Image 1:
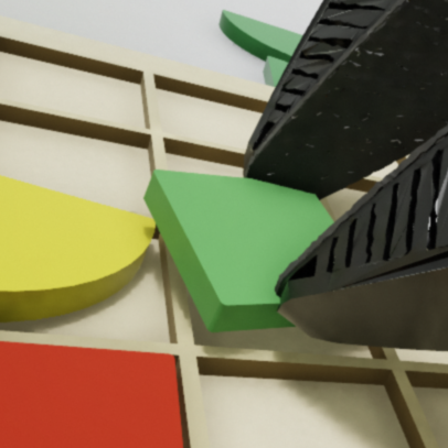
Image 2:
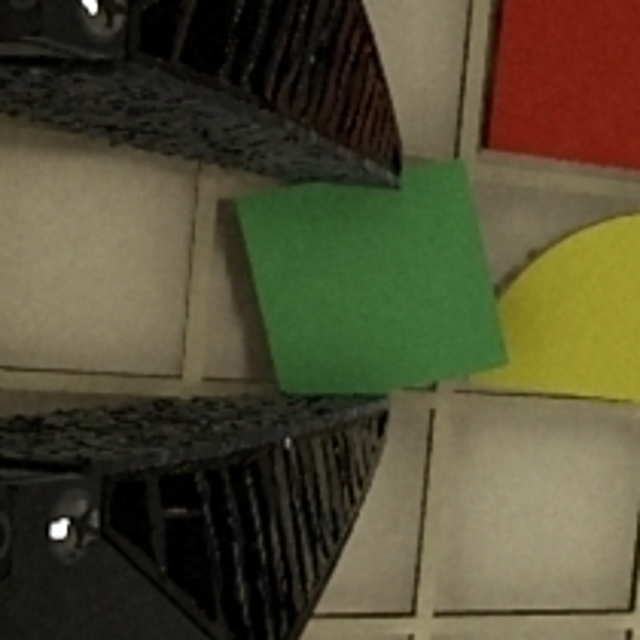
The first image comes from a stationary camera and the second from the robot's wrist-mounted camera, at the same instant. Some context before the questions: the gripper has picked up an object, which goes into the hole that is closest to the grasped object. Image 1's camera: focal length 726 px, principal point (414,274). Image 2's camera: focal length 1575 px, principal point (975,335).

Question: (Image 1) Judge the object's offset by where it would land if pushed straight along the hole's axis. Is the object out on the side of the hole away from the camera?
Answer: No

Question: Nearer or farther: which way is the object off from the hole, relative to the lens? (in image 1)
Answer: Nearer

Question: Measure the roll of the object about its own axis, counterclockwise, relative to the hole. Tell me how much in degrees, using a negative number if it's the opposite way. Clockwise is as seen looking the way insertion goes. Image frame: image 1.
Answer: 17

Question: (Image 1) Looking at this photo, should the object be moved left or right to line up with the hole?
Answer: It should be moved right.

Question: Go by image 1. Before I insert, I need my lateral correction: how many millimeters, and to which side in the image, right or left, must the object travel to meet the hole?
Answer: 4 mm, right

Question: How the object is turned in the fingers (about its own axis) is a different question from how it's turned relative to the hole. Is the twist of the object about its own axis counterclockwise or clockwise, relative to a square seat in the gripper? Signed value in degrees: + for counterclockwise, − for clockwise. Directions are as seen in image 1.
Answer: 15

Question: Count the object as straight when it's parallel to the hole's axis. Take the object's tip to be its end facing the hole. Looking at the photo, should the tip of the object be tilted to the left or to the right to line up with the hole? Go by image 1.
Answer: To the right.

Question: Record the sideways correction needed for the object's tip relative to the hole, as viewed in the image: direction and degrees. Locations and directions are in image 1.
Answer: Right, 7°

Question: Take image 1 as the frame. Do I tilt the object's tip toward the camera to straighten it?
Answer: Yes.
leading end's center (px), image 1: (259,260)
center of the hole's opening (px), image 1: (278,290)
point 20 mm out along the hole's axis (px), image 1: (319,176)
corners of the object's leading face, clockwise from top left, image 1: (142,195), (296,206), (371,321), (208,332)
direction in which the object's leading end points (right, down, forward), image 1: [-0.48, 0.72, 0.50]
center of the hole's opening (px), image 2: (333,276)
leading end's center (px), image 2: (374,284)
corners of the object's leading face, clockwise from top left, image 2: (235,198), (459,161), (504,364), (285,412)
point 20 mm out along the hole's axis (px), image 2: (356,291)
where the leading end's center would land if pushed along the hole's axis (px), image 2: (368,280)
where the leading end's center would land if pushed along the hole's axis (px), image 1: (250,286)

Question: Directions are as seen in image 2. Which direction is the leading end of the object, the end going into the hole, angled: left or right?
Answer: right

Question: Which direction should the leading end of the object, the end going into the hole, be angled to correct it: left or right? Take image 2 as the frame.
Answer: left
